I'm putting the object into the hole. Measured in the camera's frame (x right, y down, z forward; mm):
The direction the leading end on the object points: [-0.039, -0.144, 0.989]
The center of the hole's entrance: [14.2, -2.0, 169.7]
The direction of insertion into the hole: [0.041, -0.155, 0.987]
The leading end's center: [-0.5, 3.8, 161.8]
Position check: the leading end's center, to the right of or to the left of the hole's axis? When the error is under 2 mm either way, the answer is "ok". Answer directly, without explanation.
left
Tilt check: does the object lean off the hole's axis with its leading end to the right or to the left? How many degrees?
left, 5°
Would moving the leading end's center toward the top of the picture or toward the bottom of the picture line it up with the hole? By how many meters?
up, 0.0045 m
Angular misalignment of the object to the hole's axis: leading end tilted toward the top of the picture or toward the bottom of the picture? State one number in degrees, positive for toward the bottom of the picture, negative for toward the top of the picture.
1
